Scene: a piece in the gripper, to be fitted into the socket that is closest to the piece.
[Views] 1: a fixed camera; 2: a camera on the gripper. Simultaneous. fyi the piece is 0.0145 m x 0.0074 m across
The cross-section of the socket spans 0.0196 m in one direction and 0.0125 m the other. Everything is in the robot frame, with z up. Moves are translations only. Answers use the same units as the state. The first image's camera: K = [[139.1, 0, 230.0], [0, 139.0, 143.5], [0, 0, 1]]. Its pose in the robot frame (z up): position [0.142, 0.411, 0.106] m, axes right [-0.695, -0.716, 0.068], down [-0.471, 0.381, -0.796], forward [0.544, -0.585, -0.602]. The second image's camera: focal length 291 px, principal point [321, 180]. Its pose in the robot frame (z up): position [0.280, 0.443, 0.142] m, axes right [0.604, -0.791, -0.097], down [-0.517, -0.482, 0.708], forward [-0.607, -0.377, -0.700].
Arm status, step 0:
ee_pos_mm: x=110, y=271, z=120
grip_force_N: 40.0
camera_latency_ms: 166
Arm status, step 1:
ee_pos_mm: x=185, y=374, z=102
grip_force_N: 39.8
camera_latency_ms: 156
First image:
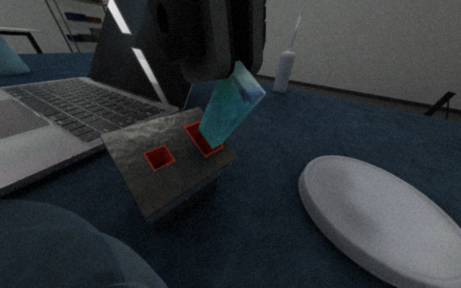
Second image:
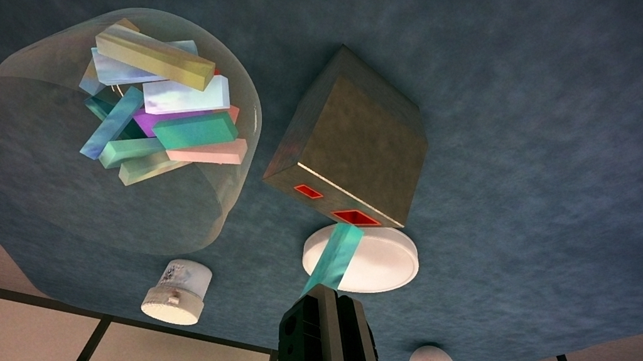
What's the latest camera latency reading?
156 ms
